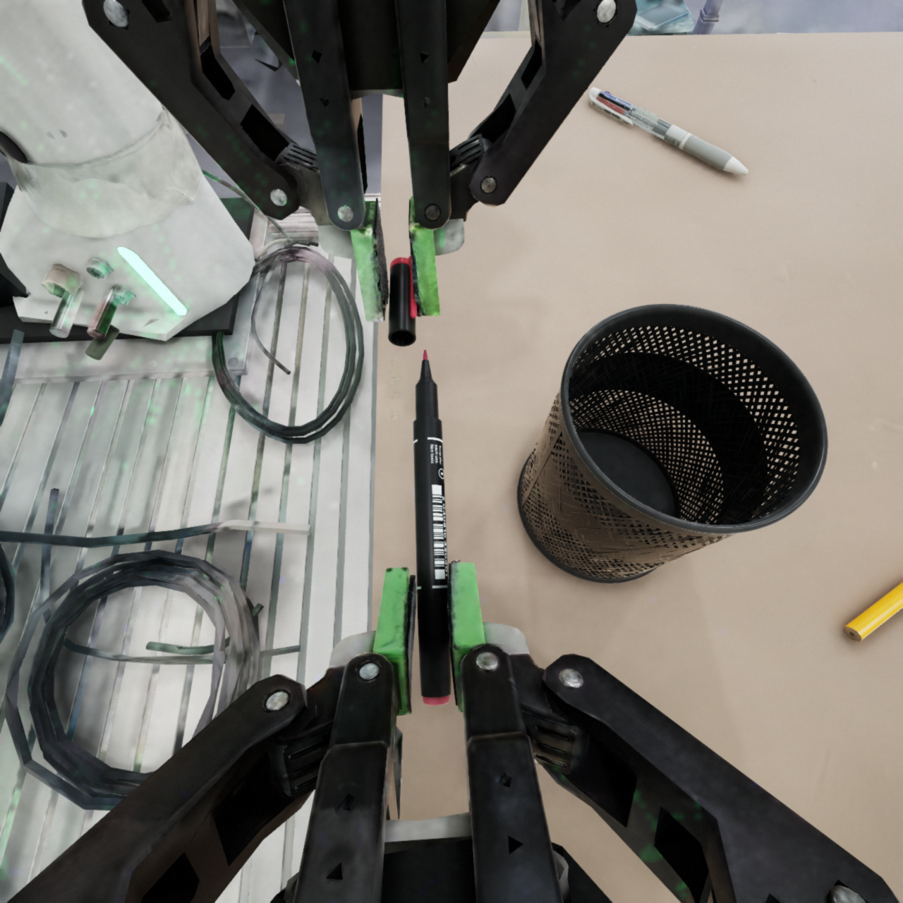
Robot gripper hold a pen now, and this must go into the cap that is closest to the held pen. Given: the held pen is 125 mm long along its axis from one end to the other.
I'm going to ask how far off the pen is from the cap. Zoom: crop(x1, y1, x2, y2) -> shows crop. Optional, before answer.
crop(370, 310, 470, 410)
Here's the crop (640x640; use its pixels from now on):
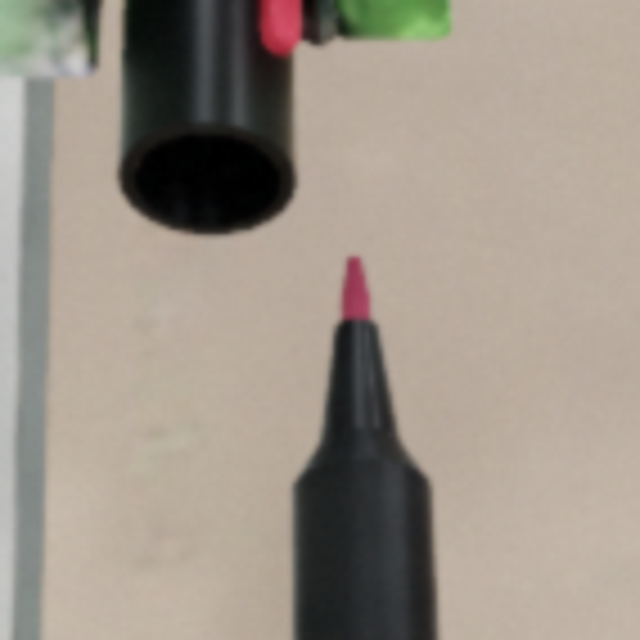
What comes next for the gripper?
Tilt the pen's back end 6 degrees nearer to the camera, pivoting on its leading end. Move the pen 9 mm to the left and 4 mm nearer to the camera. Then slide it straight in.
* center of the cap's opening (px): [207, 181]
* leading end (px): [354, 257]
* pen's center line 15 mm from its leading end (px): [361, 475]
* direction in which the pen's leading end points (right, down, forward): [-0.05, -0.95, 0.31]
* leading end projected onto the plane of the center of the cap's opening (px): [353, 219]
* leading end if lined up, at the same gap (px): [207, 219]
